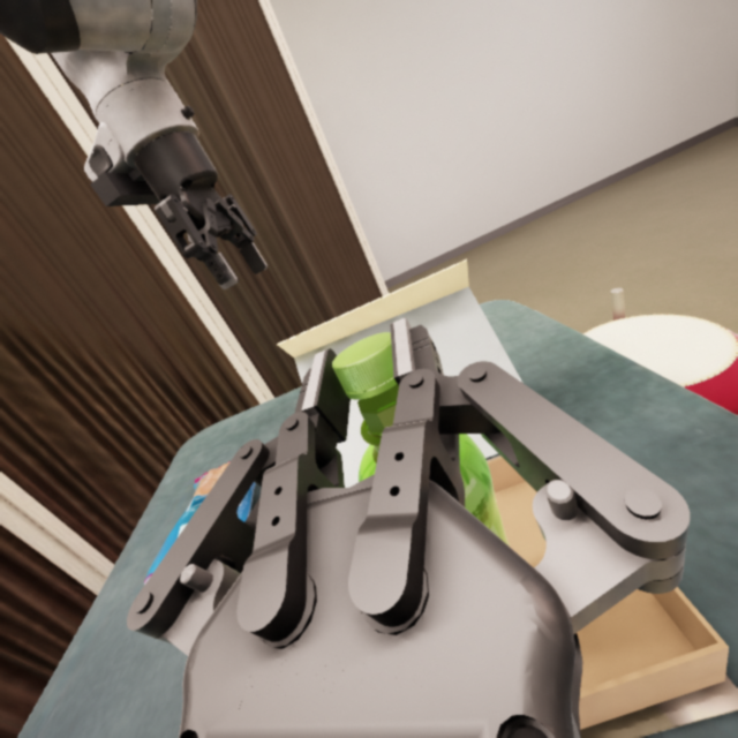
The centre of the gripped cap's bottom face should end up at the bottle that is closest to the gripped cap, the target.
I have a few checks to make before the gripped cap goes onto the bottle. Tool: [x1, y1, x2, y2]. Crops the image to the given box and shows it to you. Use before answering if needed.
[330, 330, 450, 450]
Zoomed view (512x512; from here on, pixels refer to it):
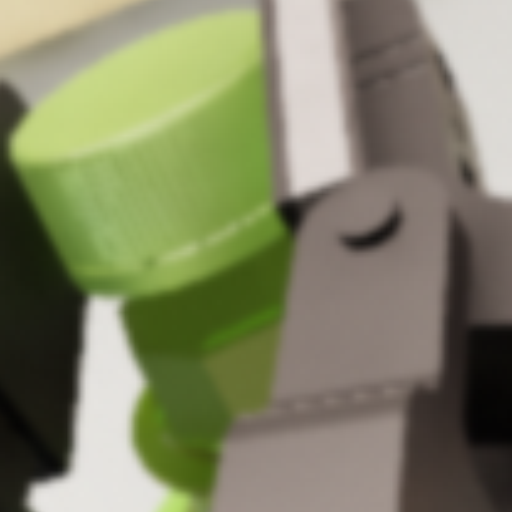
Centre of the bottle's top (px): (221, 284)
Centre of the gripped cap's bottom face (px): (206, 212)
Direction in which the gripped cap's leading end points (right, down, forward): [0.43, 0.84, 0.33]
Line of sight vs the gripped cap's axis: 69 degrees
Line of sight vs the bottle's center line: 59 degrees
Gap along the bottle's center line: 11 mm
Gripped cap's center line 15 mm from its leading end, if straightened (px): (147, 90)
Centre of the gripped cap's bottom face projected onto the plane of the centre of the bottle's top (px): (245, 294)

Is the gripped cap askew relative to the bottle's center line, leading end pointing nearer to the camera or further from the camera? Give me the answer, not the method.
Nearer

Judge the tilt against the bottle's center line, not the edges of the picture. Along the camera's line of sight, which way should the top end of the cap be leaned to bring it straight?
Toward the camera

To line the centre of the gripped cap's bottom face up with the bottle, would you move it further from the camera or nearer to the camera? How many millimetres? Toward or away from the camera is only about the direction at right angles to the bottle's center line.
Further, 4 mm

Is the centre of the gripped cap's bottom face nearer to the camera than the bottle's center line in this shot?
Yes
